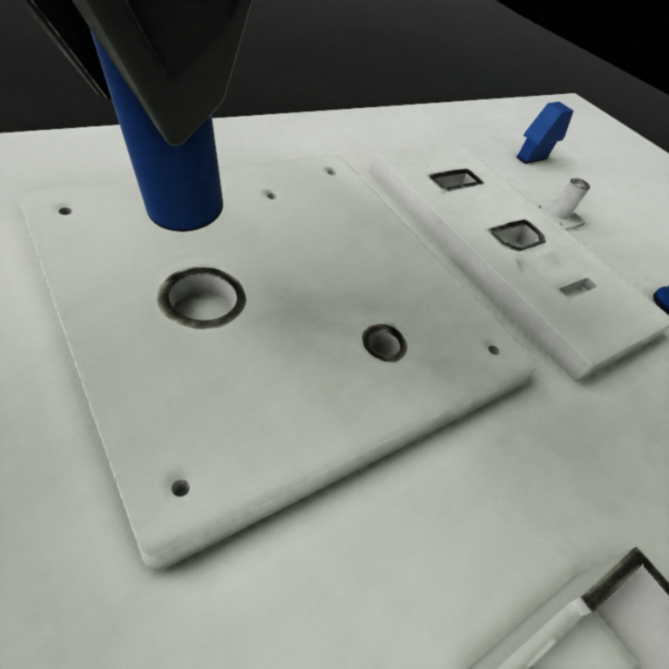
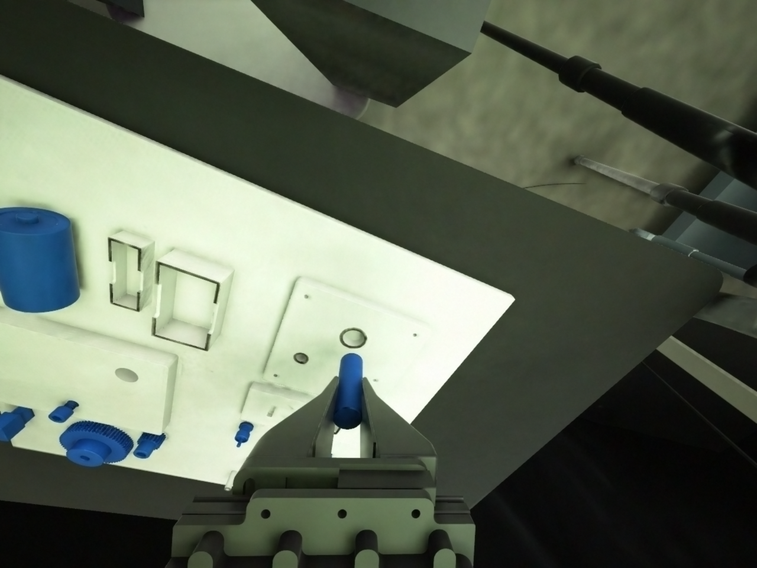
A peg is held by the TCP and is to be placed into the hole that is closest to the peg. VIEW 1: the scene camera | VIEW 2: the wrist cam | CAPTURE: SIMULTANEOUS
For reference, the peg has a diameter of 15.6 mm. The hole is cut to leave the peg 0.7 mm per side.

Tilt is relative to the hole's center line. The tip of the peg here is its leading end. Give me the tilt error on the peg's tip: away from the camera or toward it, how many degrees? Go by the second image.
Away from the camera, 10°

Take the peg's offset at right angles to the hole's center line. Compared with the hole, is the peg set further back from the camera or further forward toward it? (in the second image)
Further forward

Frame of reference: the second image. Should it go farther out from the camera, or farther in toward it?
Farther out from the camera, 4.8 mm.

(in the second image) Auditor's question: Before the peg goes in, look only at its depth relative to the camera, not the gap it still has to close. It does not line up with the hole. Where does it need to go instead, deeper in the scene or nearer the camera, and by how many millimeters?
Deeper in the scene, 4.8 mm
